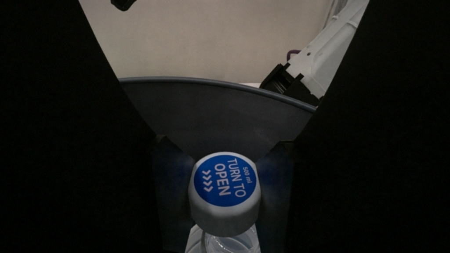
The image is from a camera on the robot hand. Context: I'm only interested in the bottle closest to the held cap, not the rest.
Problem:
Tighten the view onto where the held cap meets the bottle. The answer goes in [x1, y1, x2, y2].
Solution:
[140, 93, 300, 253]
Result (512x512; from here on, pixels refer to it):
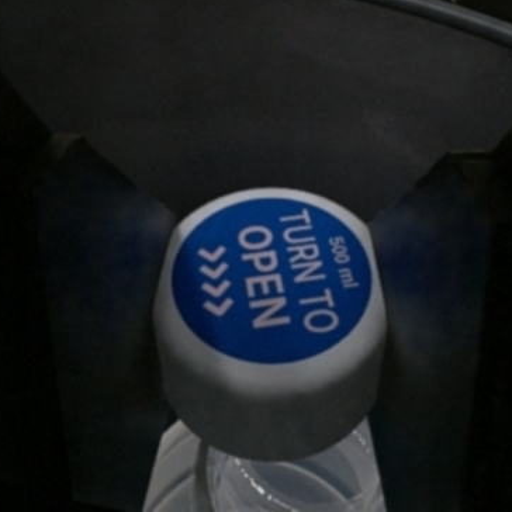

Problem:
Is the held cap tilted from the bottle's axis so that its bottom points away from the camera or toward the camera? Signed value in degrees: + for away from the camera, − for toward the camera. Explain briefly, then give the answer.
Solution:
Bottom at (271, 345)
10 mm back along its center line: (271, 302)
If it were straight, that would be at (279, 302)
The difference has a component of 1.8 px toward the camera
At about 6.62 px/mm, that's 1.8 / 6.62 = 0.3 mm
Its back end leans asin(0.3 / 10) = 2° that way, so its bottom points away from the camera
So: +2

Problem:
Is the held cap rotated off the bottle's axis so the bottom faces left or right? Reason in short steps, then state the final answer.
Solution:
Bottom at (271, 345)
10 mm back along its center line: (271, 302)
If it were straight, that would be at (279, 302)
The difference has a component of 6.9 px left
At about 7.79 px/mm, that's 6.9 / 7.79 = 0.9 mm
Its back end leans asin(0.9 / 10) = 5° that way, so its bottom points right
So: Right

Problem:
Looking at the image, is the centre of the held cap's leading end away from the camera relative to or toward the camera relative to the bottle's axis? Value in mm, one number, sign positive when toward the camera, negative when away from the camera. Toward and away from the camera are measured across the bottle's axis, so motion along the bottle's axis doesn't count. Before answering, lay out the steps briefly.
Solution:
Bottom at (271, 345), bottle at (315, 414)
Gap along the axis ≈ 4.5 mm
Pushed straight on, it lands at (268, 362)
Its miss has a component of 38.6 px away from the camera
Scale that way ≈ 6.84 px/mm
Offset = 38.6 / 6.84 = 5.6 mm
So: -5.6

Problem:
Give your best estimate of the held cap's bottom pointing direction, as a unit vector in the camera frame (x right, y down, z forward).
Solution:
[0.00, 0.78, 0.63]

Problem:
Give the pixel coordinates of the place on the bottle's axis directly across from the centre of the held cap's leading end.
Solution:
(319, 398)
